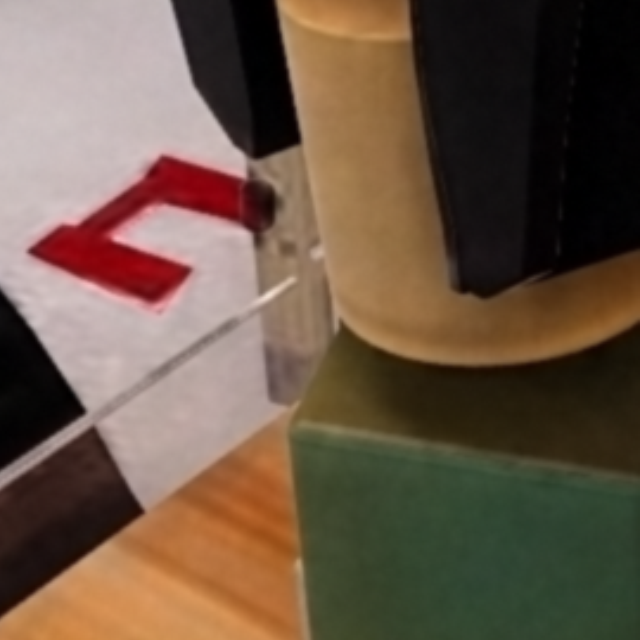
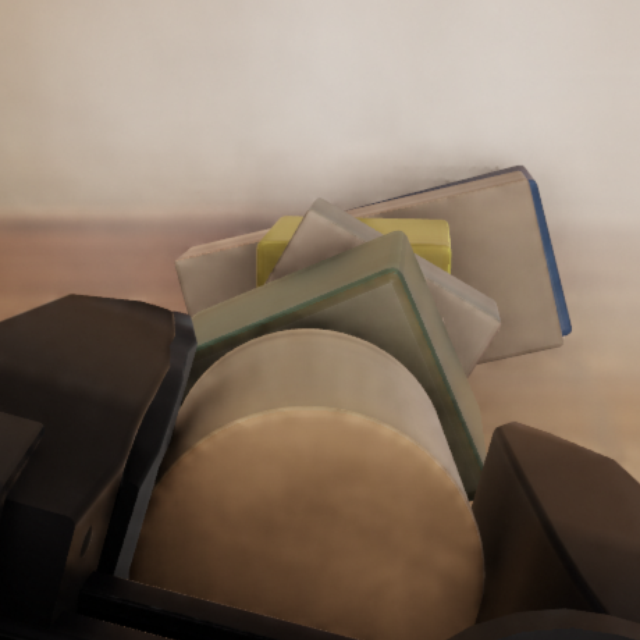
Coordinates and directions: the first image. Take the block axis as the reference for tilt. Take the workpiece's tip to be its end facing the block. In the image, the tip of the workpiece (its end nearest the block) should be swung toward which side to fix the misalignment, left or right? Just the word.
left
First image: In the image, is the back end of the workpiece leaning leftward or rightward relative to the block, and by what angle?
Leftward, 5°
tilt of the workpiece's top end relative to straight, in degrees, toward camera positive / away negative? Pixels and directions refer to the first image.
-3°
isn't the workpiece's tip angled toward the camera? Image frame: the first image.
yes
